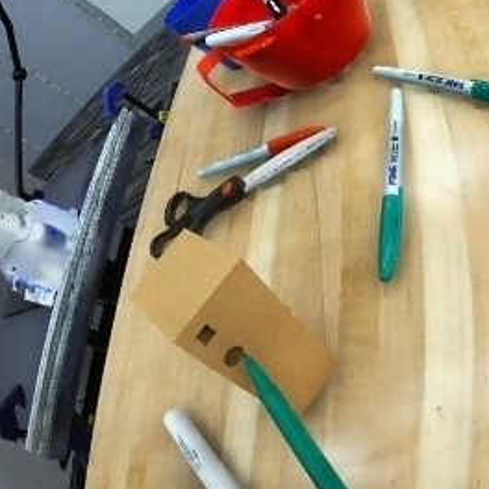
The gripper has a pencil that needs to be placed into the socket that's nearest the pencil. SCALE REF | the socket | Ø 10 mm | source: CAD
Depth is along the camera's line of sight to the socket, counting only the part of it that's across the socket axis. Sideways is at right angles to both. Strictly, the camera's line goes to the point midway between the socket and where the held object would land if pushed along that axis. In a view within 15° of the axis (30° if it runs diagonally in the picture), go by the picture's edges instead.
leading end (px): [244, 353]
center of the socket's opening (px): [234, 356]
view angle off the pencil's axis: 52°
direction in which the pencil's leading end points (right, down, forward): [-0.43, -0.51, 0.74]
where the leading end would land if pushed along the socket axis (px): [240, 350]
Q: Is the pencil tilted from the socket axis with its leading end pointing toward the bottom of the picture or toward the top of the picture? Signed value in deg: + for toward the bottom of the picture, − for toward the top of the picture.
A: -16
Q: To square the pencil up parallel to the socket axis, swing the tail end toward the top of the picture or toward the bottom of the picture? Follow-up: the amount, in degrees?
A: 16° up
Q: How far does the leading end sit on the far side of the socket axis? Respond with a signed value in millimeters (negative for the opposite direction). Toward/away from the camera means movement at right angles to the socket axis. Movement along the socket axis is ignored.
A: 0.7
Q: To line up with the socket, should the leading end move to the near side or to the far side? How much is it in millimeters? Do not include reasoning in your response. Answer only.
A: 0.7 mm to the near side
